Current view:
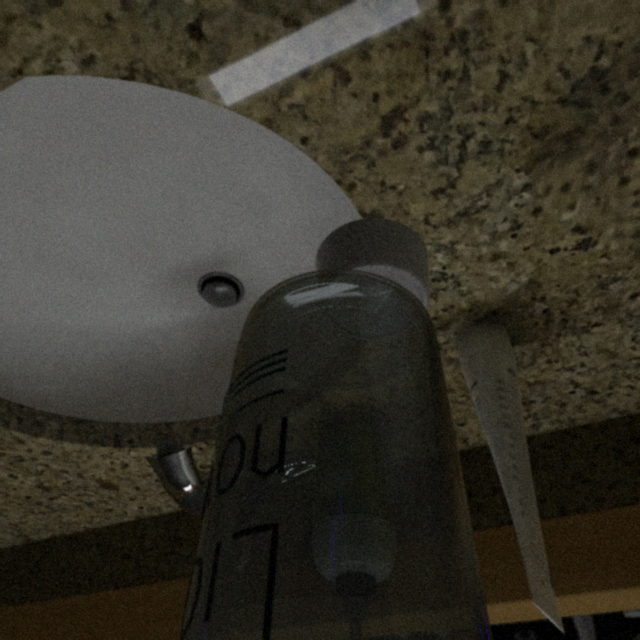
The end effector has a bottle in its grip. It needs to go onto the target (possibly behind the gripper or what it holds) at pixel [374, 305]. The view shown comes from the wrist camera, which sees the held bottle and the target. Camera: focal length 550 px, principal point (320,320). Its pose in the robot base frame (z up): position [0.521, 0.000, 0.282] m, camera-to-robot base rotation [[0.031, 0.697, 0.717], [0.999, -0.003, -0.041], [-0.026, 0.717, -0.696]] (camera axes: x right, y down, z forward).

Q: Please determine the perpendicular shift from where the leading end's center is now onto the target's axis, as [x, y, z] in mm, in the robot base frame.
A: [-2.4, 11.0, 0.0]
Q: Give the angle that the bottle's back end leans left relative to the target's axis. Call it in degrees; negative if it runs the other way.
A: 0
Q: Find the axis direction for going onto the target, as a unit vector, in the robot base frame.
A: [0.00, 0.00, -1.00]
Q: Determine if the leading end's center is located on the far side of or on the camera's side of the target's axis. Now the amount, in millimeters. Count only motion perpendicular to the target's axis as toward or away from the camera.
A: 2.0 mm to the far side
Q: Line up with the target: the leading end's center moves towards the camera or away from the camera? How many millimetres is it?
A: 2.0 mm towards
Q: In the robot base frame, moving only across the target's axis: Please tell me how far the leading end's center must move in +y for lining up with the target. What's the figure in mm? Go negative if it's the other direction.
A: +11.0
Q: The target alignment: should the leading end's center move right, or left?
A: Right
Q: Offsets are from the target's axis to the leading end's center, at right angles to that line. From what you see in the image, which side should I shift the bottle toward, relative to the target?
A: The right
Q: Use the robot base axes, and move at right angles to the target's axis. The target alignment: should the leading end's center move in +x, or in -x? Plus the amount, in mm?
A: 2.4 mm -x
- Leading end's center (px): (338,337)
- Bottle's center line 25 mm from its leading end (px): (337,407)
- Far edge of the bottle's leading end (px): (341,394)
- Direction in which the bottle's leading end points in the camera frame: [0.03, -0.71, 0.70]
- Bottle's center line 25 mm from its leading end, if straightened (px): (337,408)
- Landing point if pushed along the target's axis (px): (338,311)
